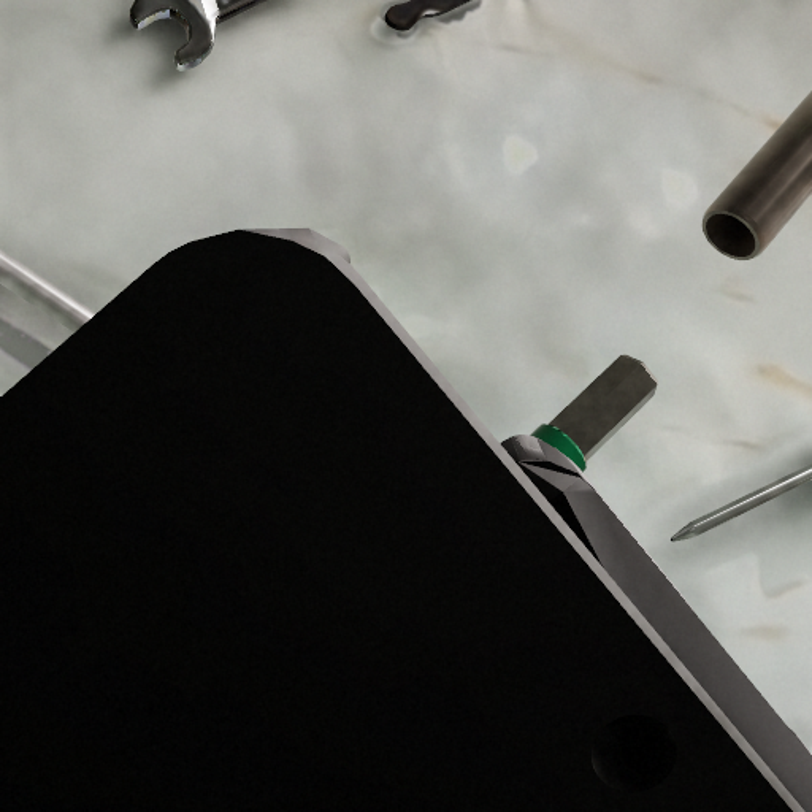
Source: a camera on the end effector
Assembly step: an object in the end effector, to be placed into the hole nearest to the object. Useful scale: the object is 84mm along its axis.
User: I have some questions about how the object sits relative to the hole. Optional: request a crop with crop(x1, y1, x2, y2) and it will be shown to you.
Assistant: crop(422, 110, 812, 500)
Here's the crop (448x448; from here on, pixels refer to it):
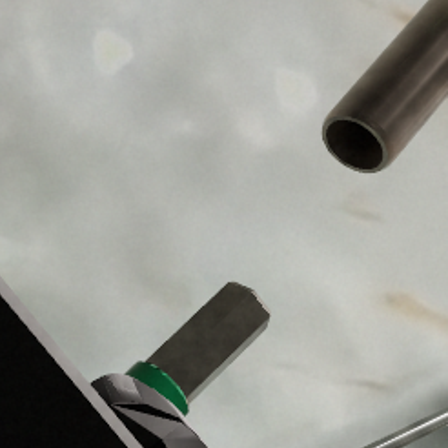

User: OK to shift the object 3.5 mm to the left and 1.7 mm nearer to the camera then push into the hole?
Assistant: Not yet. Tilt the object's back end 5 deg to the right and 4 deg nearer to the camera, pivoting on its leading end. Then make that move, and push it straight in.
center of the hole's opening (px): x=354, y=145
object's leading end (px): x=250, y=302
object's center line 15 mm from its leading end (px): x=180, y=369
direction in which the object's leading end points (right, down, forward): [0.73, -0.66, 0.21]
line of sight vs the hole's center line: 54 deg
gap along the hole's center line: 31.1 mm
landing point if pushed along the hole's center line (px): x=367, y=164
